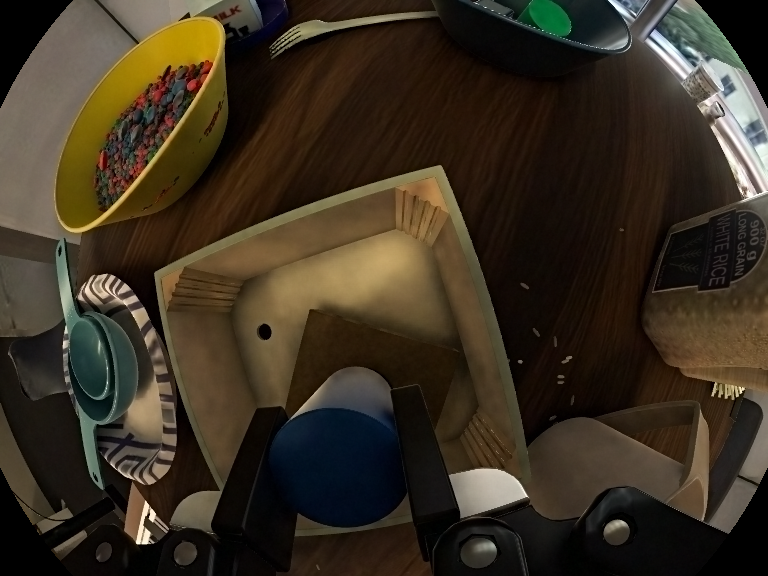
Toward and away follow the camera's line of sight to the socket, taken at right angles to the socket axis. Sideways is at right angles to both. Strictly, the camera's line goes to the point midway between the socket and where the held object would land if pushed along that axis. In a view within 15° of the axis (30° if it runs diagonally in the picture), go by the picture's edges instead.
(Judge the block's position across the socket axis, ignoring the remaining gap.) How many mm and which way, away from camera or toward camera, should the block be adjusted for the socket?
6.1 mm away from the camera.
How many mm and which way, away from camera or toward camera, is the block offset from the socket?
6.1 mm toward the camera.
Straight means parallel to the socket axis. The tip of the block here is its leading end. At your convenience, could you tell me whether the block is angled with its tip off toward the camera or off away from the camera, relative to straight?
Away
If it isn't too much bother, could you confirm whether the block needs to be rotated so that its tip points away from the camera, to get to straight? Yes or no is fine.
No
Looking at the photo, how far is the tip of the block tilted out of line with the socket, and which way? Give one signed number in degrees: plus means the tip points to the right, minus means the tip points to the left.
-3°
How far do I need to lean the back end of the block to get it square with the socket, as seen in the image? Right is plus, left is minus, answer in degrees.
-3°
